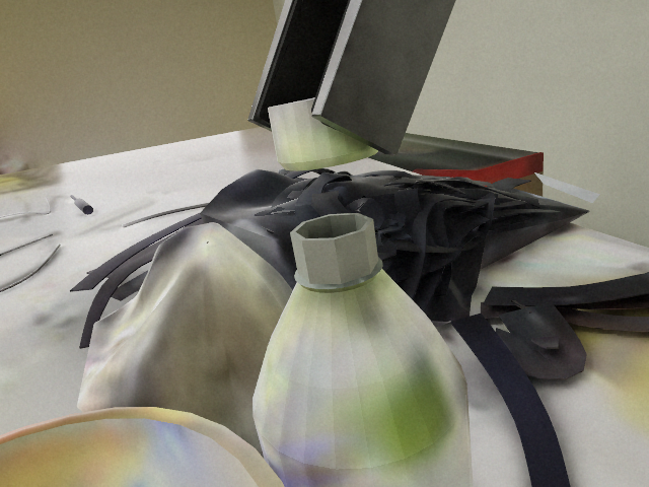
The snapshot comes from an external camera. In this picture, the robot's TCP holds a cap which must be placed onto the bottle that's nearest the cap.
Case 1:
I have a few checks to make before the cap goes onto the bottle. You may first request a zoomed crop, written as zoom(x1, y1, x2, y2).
zoom(250, 100, 440, 290)
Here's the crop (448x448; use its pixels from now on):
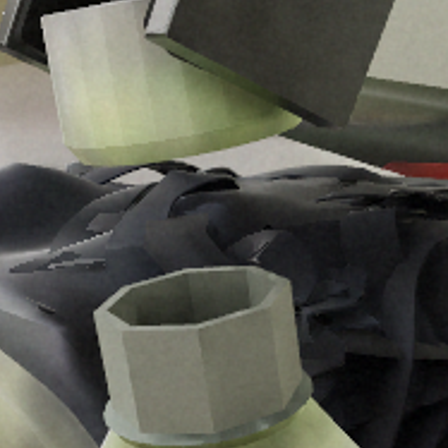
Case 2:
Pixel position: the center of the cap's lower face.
(190,138)
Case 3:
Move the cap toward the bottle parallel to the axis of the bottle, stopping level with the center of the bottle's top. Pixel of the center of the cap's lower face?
(211,283)
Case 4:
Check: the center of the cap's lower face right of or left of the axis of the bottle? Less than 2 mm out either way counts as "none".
right
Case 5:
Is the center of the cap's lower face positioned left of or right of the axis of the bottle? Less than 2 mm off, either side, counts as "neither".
right
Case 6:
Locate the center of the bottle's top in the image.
(191,295)
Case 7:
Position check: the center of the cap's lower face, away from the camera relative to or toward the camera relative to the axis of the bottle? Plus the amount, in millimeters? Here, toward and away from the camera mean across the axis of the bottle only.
away, 4 mm
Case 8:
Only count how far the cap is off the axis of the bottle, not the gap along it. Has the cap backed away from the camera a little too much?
Yes
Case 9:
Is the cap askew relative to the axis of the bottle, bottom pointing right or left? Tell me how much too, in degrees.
right, 1.8°
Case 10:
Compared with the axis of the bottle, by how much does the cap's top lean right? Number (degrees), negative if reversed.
-1.8
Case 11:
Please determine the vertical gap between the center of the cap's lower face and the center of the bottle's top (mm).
18 mm
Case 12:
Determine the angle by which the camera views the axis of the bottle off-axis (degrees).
71.8°
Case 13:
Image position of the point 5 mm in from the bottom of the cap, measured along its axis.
(182,95)
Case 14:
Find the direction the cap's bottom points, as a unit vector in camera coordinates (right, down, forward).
[0.18, 0.93, 0.32]
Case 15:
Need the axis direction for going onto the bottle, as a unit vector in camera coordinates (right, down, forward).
[0.15, 0.93, 0.35]
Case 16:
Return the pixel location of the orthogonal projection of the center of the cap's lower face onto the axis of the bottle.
(168,147)
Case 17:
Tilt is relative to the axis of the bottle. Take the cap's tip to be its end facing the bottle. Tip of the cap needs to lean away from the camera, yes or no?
Yes
